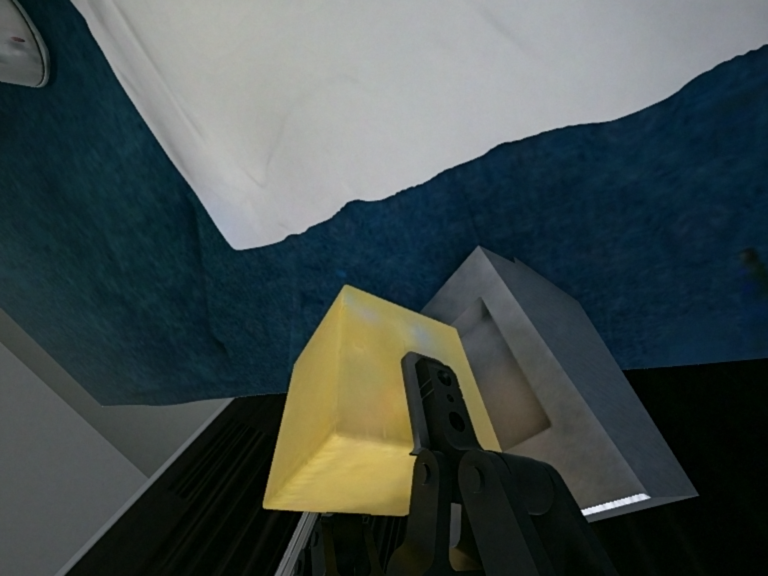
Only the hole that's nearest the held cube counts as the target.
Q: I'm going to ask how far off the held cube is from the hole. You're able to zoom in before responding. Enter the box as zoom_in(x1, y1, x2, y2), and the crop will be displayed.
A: zoom_in(240, 110, 700, 570)
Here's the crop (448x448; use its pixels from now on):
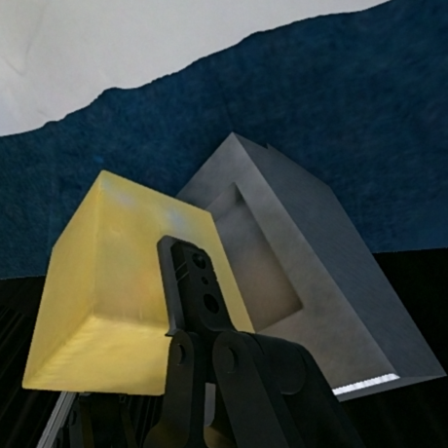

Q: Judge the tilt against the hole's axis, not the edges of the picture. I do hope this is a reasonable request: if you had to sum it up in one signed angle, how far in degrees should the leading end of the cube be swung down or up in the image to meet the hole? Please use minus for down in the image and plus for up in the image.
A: +5°

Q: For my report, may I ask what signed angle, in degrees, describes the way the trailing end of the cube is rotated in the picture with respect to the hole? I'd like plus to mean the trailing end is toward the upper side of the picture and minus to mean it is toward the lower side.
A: +5°

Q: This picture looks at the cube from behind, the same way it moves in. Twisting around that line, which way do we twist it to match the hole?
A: Clockwise.

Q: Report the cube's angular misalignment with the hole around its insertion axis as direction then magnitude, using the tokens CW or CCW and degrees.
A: CCW 2

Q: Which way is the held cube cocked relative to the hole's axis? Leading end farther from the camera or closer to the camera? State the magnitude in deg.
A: 1 deg closer

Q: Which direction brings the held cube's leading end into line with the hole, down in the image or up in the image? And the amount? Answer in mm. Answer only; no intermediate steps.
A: 18.2 mm up

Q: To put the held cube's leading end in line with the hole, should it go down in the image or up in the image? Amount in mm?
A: 18.2 mm up

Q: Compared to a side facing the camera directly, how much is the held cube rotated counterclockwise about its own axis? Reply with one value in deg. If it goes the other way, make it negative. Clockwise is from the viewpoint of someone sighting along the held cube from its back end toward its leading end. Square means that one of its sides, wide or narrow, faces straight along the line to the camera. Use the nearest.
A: +33

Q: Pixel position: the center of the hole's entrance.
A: (214, 268)

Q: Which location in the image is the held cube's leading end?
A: (187, 298)

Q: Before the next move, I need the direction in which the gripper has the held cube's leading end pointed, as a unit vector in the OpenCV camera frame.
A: [0.85, 0.37, 0.37]

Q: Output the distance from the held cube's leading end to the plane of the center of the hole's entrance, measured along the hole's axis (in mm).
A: 15.8

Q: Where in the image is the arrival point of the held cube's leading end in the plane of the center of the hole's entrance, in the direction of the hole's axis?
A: (209, 301)
